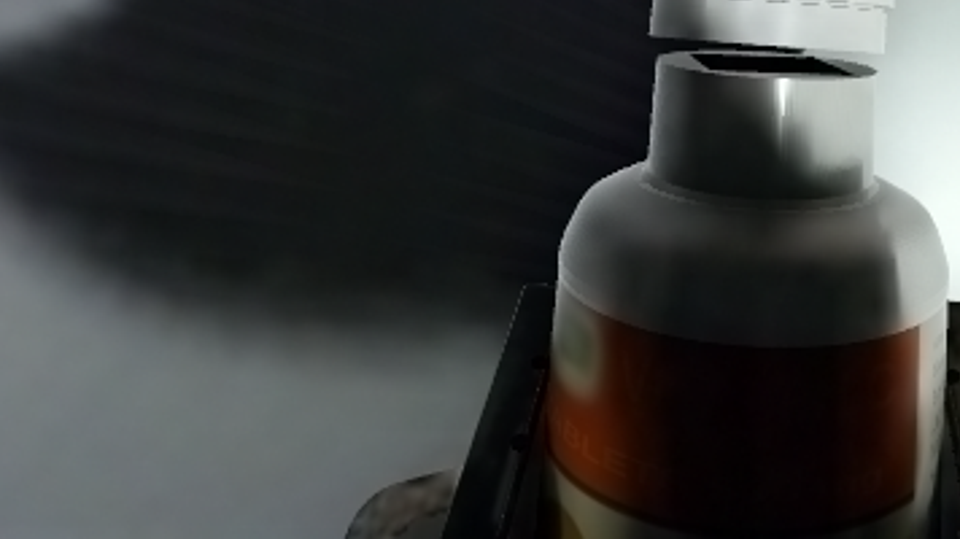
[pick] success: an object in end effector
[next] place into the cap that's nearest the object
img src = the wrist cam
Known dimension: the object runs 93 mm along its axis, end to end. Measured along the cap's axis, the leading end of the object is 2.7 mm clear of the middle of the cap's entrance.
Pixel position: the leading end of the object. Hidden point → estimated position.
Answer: (767, 63)
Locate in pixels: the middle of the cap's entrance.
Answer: (766, 44)
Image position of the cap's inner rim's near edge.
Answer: (766, 45)
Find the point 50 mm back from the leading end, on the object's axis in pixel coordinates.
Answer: (743, 440)
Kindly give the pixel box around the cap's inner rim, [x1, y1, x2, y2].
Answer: [654, 35, 879, 52]
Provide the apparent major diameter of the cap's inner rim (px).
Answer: 226 px
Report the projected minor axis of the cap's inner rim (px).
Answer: 3 px
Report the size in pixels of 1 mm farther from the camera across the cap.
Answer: 0.0
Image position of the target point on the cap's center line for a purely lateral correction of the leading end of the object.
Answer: (765, 61)
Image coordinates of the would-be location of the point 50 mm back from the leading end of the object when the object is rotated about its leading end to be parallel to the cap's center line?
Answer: (737, 454)
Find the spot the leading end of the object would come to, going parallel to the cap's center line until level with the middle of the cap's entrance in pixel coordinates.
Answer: (768, 44)
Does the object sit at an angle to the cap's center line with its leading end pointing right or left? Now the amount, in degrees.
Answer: left, 1°
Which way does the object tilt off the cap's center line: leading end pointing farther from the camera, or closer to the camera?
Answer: closer
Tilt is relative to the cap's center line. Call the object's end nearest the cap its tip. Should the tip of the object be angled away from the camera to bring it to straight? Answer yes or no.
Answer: yes
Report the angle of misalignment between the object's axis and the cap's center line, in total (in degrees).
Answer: 5°
